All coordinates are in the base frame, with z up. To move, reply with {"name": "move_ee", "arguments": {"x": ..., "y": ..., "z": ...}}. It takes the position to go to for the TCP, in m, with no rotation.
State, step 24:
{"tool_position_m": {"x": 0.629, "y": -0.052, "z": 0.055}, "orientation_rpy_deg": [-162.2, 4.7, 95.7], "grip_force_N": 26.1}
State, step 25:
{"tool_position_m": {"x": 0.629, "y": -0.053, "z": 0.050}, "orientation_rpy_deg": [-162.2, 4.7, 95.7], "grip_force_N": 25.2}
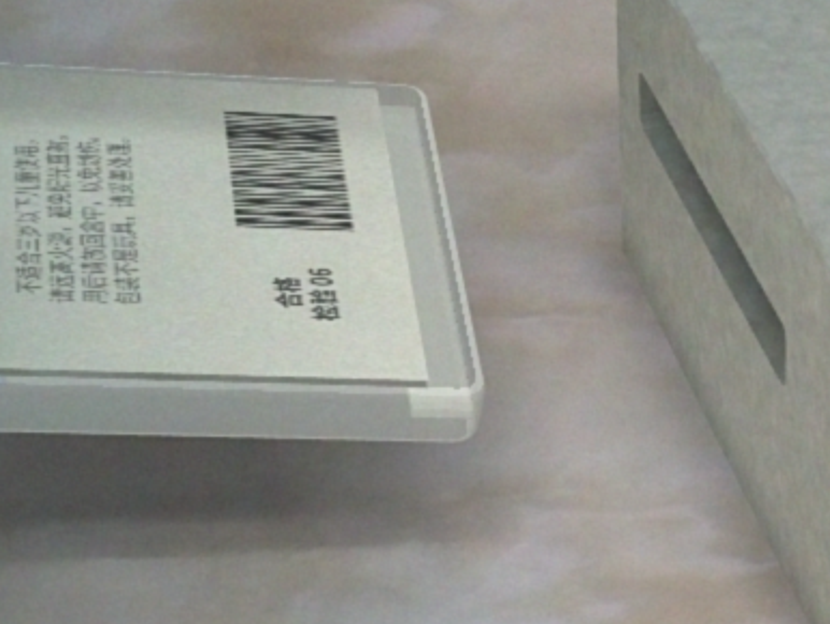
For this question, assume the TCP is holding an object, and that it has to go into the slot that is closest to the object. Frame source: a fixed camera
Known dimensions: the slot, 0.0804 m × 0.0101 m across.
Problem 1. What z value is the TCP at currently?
0.050 m
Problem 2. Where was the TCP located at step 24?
{"x": 0.629, "y": -0.052, "z": 0.055}
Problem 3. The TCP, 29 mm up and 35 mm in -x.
{"name": "move_ee", "arguments": {"x": 0.594, "y": -0.053, "z": 0.079}}
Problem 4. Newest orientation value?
[-162.2, 4.7, 95.7]
